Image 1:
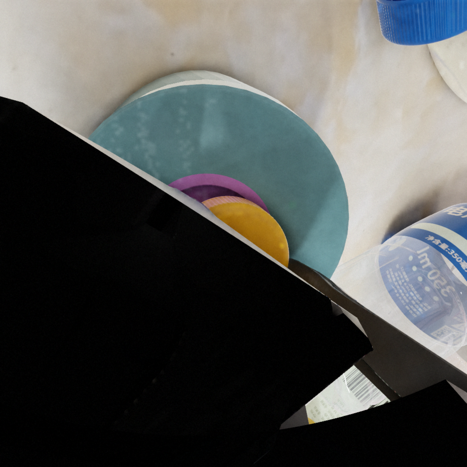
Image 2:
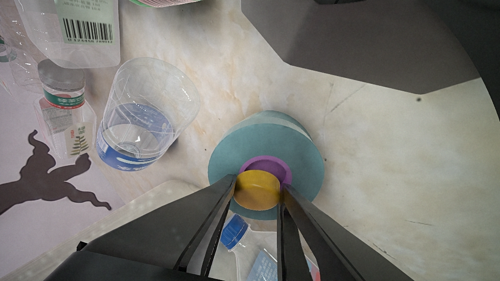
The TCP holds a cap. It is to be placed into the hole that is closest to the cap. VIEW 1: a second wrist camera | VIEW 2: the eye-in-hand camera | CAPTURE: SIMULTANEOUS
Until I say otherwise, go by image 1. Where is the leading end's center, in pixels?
[226, 250]

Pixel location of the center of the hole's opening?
[208, 236]

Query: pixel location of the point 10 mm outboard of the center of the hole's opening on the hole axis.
[206, 254]

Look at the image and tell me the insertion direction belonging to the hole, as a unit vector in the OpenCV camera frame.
[-0.03, -0.45, 0.89]

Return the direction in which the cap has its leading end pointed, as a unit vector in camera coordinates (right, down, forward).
[-0.19, -0.23, 0.95]

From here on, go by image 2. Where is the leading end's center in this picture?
[257, 184]

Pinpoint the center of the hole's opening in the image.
[264, 179]

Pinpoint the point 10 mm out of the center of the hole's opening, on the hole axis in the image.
[265, 188]

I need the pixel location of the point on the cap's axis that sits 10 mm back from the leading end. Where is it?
[256, 197]

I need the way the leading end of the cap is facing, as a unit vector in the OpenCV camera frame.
[0.10, -0.64, 0.76]

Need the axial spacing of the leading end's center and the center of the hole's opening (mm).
5 mm

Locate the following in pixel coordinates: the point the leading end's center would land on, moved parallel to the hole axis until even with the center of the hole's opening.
[257, 179]

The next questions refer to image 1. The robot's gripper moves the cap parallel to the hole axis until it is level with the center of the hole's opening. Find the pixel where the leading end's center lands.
[226, 241]

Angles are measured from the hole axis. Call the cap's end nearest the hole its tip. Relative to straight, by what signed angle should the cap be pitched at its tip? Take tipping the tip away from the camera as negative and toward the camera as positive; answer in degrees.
+14.0°

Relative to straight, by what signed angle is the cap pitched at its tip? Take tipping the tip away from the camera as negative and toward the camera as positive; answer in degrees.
-14.0°

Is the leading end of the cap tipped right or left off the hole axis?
left

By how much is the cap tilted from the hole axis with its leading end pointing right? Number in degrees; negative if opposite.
-9.1

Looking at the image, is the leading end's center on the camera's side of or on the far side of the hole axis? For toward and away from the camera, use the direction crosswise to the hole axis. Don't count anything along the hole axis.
far side

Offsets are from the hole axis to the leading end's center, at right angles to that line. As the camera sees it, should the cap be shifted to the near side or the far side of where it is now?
the near side

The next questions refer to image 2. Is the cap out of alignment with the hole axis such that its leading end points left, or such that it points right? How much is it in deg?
right, 3.7°

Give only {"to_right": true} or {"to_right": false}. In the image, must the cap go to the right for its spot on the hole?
{"to_right": true}

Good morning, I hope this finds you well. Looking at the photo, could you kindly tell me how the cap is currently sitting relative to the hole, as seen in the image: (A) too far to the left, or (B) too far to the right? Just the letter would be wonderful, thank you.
A
